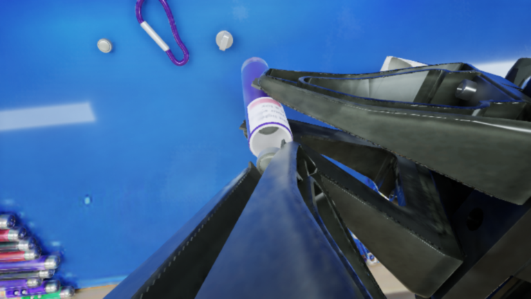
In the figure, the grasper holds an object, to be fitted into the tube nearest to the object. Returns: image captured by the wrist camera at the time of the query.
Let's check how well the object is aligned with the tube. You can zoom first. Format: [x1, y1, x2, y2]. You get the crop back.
[230, 110, 330, 210]
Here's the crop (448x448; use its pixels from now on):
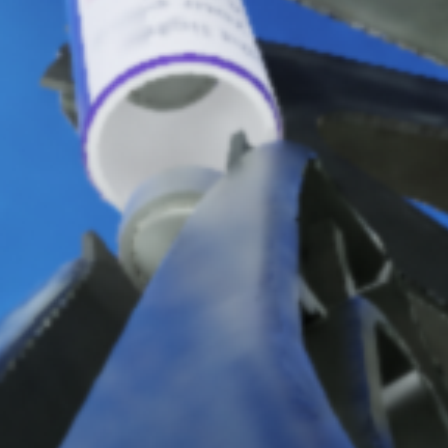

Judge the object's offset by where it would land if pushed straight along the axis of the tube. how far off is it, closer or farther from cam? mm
farther, 1.8 mm

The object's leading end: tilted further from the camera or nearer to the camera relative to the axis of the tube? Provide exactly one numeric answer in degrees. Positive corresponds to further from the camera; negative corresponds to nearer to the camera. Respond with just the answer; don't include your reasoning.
8

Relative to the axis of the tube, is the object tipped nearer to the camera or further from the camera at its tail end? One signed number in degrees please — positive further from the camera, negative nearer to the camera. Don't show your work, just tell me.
-8

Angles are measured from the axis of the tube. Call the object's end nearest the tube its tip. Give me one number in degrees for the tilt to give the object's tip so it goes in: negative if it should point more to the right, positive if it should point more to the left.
+11°

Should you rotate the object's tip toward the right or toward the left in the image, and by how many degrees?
Toward the left, 11°

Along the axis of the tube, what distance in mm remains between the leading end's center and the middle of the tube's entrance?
6.5 mm

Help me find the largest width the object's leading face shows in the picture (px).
146 px

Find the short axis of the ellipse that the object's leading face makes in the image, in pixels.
126 px

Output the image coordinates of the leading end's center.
[194, 227]

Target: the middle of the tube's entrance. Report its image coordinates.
[182, 146]

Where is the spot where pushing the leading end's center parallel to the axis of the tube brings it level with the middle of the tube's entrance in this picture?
[181, 170]

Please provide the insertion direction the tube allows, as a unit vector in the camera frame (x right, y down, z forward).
[-0.11, -0.54, 0.84]

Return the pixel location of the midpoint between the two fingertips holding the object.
[222, 279]

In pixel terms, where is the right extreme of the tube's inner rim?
[265, 127]
